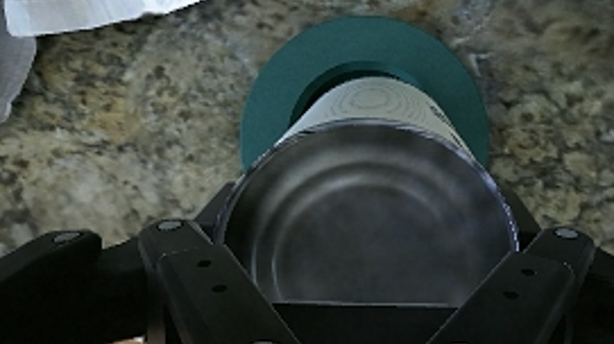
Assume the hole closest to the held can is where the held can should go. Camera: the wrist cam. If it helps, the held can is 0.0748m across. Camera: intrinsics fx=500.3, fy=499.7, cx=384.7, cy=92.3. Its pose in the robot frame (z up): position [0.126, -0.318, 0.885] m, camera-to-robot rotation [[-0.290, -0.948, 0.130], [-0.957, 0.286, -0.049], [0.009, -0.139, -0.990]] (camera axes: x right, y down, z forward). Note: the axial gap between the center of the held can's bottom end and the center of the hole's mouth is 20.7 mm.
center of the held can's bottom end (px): x=375, y=156
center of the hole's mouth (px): x=364, y=135
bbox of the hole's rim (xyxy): [287, 60, 441, 214]
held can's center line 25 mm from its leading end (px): x=374, y=172
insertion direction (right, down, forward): [-0.01, 0.14, 0.99]
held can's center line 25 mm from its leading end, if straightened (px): x=375, y=155
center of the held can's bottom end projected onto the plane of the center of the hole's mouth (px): x=376, y=157

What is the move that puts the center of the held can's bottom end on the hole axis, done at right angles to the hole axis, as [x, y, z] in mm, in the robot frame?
[11.9, 2.5, 0.0]

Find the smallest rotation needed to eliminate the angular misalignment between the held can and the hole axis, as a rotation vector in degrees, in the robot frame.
[5, 14, 0]

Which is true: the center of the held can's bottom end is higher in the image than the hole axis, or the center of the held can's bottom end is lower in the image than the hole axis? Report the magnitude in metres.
0.0107 m lower

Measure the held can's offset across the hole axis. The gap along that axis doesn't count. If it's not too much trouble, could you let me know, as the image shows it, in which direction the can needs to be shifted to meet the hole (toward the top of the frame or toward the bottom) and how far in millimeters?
Toward the top of the frame, 10.7 mm

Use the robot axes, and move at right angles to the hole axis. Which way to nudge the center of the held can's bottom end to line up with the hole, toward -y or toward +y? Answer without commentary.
+y

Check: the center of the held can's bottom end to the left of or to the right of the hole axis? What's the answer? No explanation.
right

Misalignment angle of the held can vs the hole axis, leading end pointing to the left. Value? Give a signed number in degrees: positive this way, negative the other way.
-1

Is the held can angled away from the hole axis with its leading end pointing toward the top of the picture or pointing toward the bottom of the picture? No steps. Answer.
up

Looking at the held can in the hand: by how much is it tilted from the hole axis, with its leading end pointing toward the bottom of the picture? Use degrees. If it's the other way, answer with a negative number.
-15
